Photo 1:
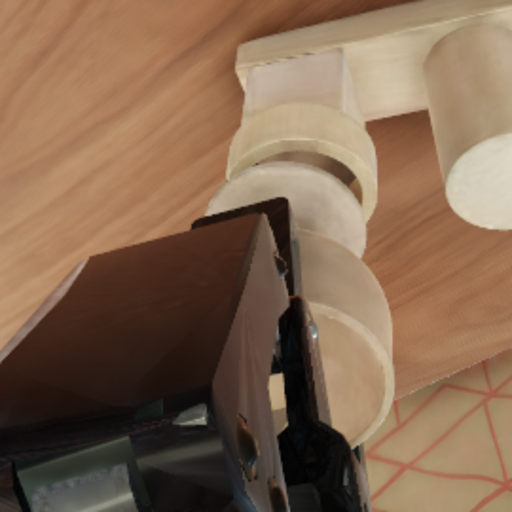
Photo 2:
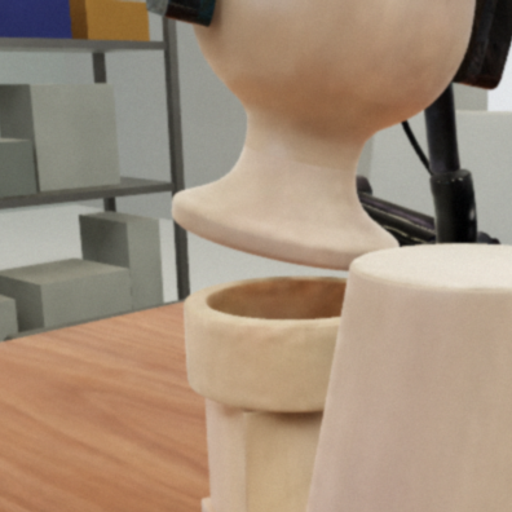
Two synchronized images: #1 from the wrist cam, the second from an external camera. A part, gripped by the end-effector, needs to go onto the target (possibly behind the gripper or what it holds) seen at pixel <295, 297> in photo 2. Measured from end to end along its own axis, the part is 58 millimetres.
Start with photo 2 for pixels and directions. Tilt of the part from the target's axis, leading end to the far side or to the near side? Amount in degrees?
1 degree to the far side
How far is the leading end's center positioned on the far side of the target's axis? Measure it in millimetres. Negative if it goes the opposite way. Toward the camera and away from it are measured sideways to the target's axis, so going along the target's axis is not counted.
4
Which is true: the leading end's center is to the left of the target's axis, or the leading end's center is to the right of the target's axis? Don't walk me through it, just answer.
Left
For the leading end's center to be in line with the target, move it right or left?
Right
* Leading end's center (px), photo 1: [284, 229]
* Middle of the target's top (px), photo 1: [300, 197]
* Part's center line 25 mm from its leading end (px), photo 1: [282, 289]
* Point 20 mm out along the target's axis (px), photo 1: [298, 254]
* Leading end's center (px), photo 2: [283, 240]
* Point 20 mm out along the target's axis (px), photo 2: [293, 186]
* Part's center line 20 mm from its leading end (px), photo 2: [306, 130]
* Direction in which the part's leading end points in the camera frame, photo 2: [-0.22, 0.93, 0.30]
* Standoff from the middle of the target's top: 10 mm
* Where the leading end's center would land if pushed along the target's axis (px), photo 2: [284, 293]
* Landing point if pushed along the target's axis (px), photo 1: [286, 202]
